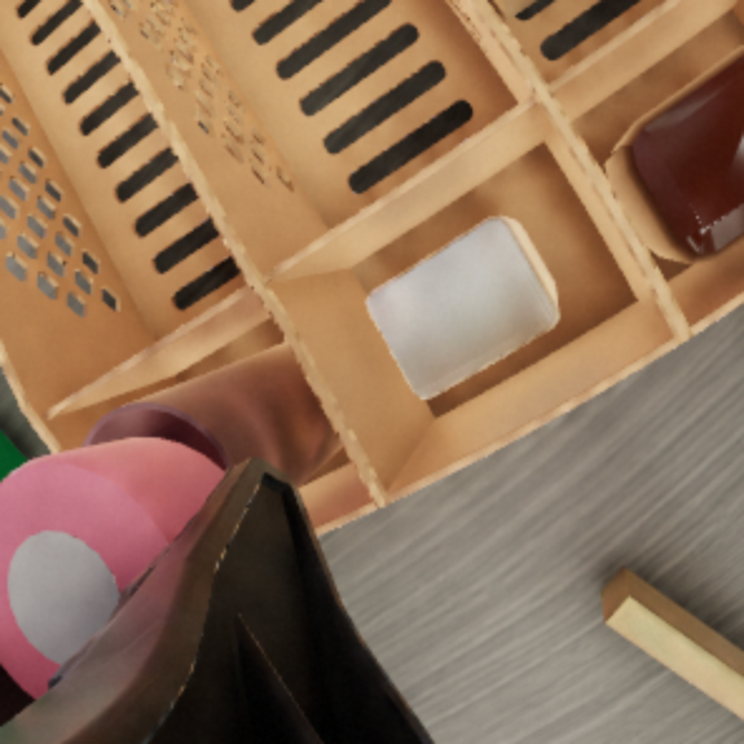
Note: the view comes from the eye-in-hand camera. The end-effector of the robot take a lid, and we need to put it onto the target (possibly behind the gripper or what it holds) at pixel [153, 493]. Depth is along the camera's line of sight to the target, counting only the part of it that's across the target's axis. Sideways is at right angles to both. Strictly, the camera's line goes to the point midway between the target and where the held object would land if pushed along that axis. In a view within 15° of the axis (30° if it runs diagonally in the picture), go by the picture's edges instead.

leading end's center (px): (152, 561)
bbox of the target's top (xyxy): [75, 402, 241, 578]
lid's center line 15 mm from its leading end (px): (102, 583)
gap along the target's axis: 32.8 mm
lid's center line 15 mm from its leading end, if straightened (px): (106, 594)
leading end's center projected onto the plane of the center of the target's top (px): (229, 504)
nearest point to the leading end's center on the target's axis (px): (67, 542)
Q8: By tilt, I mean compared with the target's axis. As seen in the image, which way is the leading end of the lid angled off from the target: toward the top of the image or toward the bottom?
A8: bottom
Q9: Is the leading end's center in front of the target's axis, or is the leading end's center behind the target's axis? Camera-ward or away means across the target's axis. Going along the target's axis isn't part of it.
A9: in front
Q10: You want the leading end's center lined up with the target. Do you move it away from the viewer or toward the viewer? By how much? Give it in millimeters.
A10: away, 14.3 mm
